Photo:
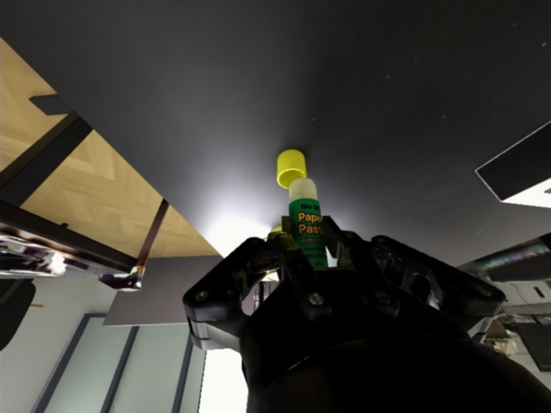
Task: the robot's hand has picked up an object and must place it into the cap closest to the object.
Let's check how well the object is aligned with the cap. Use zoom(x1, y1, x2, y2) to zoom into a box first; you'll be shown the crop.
zoom(240, 110, 390, 260)
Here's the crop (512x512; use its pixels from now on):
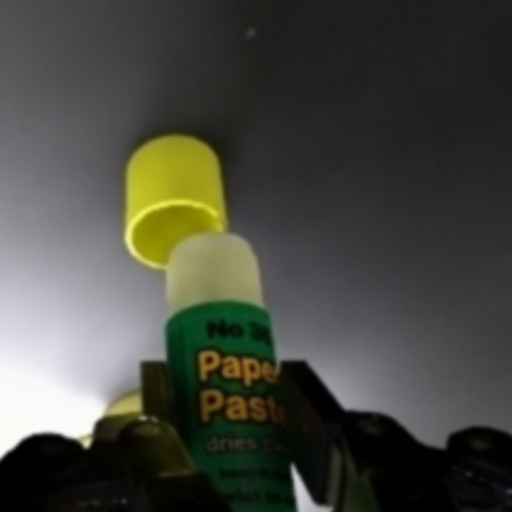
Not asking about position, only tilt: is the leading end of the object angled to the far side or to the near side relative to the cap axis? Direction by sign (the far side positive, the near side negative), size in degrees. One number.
-7
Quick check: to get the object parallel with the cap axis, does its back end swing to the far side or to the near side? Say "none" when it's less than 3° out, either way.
Near side
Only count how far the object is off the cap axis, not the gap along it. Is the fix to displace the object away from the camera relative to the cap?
No
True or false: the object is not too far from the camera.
False
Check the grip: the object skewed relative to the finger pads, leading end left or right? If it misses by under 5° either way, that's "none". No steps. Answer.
none
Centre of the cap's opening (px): [176, 237]
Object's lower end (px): [209, 254]
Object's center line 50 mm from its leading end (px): [225, 410]
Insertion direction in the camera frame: [0.01, -0.83, 0.55]
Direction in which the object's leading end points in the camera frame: [-0.02, -0.89, 0.45]
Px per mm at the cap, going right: 3.3
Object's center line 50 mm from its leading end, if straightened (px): [224, 402]
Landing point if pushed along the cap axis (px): [209, 246]
